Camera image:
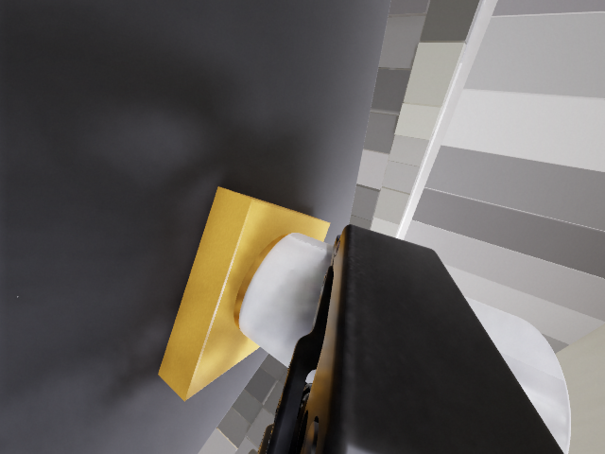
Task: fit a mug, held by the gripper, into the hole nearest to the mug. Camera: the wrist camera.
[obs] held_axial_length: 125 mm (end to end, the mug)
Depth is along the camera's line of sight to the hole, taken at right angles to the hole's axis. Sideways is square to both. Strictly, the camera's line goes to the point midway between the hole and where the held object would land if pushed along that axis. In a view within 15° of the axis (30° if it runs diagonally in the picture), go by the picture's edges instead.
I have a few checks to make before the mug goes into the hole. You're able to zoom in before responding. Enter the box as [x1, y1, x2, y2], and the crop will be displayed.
[130, 200, 360, 430]
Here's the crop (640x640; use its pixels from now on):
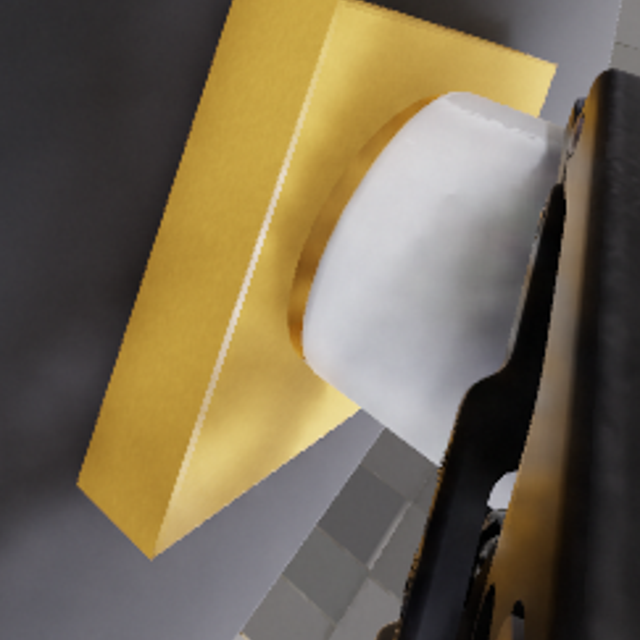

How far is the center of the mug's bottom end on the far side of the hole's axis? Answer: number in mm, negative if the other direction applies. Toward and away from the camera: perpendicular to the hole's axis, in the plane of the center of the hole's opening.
-14.4

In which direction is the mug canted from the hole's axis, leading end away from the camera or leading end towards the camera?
Towards

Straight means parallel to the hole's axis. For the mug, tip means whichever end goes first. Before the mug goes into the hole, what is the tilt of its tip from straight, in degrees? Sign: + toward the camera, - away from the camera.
+7°
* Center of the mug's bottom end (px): (398, 223)
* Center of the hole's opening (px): (398, 227)
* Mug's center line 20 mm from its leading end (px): (473, 263)
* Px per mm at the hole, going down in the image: 4.0
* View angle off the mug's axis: 72°
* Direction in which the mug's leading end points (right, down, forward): [-0.88, -0.38, 0.29]
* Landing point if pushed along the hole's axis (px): (378, 212)
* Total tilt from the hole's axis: 7°
